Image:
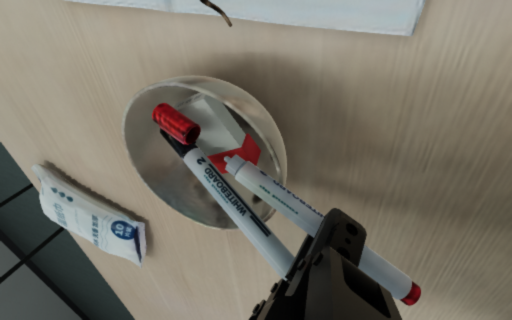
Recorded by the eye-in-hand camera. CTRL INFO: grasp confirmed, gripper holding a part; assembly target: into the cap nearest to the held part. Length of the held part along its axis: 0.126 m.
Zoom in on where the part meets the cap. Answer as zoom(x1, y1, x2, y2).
zoom(160, 80, 290, 210)
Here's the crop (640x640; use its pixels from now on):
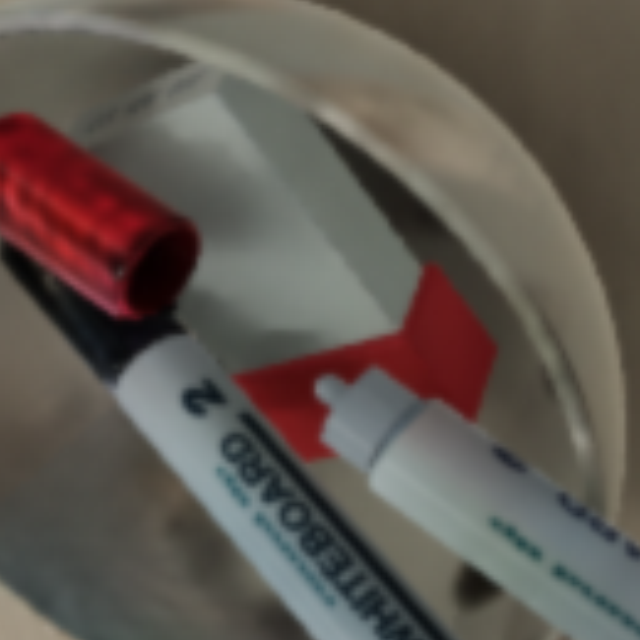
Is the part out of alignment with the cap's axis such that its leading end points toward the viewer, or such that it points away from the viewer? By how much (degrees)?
7° toward
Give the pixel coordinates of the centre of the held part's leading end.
(318,381)
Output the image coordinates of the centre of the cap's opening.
(163,270)
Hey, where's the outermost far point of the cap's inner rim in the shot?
(184,285)
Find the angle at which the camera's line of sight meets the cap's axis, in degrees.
59
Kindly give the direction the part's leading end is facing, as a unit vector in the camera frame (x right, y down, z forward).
[-0.80, -0.58, 0.17]
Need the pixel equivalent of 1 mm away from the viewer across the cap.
4.1
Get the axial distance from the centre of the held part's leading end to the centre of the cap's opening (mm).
26.7
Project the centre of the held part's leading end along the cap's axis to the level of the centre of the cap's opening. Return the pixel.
(159,271)
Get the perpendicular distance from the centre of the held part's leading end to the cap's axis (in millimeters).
0.7
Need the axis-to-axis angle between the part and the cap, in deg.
7
